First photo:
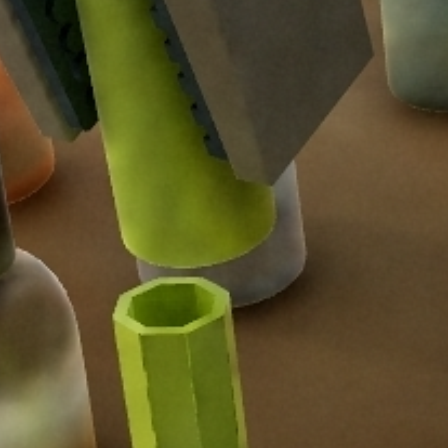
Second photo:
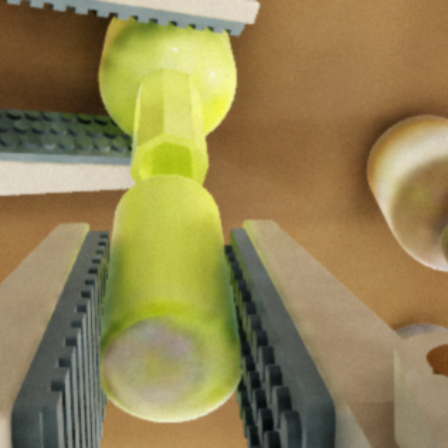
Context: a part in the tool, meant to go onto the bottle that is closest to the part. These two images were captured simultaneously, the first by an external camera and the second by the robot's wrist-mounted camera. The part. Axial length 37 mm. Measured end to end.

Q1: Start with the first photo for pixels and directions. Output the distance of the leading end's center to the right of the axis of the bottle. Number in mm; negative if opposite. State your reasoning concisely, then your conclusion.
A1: Leading end at [199, 230], bottle at [170, 304]
Gap along the axis ≈ 6.4 mm
Pushed straight on, it lands at [206, 281]
Its miss has a component of 39.0 px to the right
Scale that way ≈ 9.23 px/mm
Offset = 39.0 / 9.23 = 4.2 mm
Final answer: 4.2
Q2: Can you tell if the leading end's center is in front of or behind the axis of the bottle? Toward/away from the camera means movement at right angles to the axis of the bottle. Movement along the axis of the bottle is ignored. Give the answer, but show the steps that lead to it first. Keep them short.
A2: The first photo: leading end at [199, 230], bottle at [170, 304]
The second photo: leading end at [167, 219], bottle at [169, 169]
Let g be the gap along the axis, d the offset away from the first photo's camera, and s the offset to the right in the first photo
s ≈ 4.2 mm
In the first photo it looks 7.5 mm out along the axis: 0.87 g + 0.5 d - 0.01 s = 7.5
In the second photo it looks -0.6 mm across the axis (right is positive): 0.65 d - 0.76 s = -0.6
Solving: g = 6.4 mm, d = 4.0 mm
Final answer: behind
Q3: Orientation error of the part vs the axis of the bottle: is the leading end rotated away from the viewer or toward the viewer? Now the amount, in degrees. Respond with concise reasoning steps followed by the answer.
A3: If it were straight, the part would be seen about 62° from end-on
It's seen about 61° from end-on
Its back end leans 62 - 61 = 1° toward the viewer, so its leading end points away from the viewer
Final answer: away, 1°
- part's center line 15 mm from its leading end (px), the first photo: [179, 107]
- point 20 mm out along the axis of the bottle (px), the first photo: [145, 139]
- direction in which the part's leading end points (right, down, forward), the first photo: [0.21, 0.84, 0.49]
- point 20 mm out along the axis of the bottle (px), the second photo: [171, 232]
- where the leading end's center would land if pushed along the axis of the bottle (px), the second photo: [166, 200]
